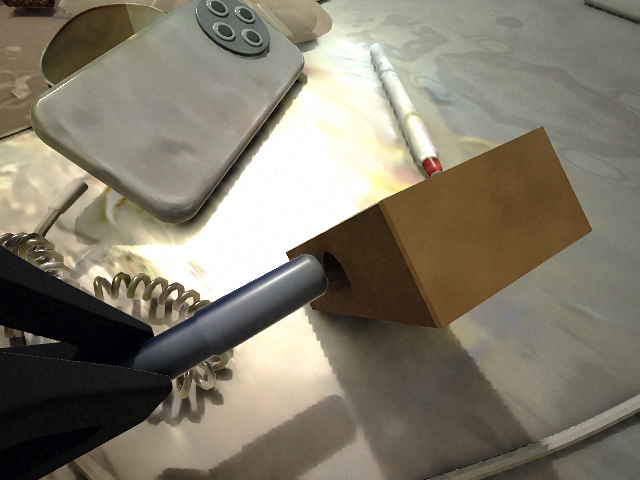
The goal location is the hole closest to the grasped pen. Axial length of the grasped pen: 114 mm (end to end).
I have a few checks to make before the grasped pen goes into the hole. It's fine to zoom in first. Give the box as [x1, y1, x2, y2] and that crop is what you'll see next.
[110, 140, 400, 430]
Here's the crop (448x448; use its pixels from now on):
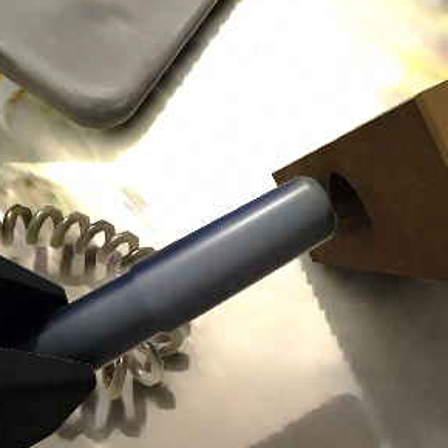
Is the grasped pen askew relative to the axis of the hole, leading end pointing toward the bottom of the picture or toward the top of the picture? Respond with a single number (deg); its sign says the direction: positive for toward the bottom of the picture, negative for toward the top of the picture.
-3
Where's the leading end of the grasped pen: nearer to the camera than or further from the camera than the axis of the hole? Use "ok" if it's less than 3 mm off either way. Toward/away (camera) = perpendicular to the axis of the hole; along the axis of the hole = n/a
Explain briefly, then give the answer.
Leading end at [323, 201], hole at [351, 212]
Gap along the axis ≈ 2.5 mm
Pushed straight in, it lands at [335, 195]
Its miss has a component of 6.8 px further from the camera
Scale that way ≈ 1.74 px/mm
Offset = 6.8 / 1.74 = 3.9 mm
=> Further
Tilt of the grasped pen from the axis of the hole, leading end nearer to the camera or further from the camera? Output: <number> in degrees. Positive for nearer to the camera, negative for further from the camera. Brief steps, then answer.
If it were straight, the grasped pen would be seen about 73° from end-on
It's seen about 76° from end-on
Its rear end leans 76 - 73 = 3° further from the camera, so its leading end points nearer to the camera
=> 3
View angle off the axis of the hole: 71°
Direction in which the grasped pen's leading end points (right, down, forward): [0.85, -0.45, 0.28]
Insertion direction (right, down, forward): [0.85, -0.40, 0.33]
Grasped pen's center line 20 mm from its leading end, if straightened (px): [226, 250]
